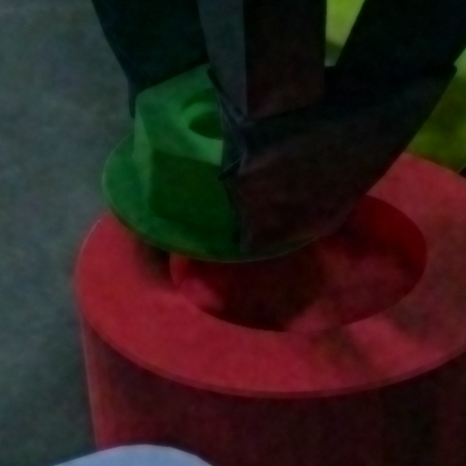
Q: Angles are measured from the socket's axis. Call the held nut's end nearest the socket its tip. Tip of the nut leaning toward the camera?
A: No

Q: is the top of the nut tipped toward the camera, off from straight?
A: yes

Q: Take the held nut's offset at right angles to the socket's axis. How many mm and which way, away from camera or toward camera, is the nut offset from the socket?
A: 10.8 mm away from the camera.

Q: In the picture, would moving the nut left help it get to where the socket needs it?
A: No

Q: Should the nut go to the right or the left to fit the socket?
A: It should go to the right.

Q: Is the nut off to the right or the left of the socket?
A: It's off to the left.

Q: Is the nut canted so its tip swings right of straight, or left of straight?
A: Left

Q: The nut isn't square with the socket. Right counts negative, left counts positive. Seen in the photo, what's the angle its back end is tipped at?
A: -6°
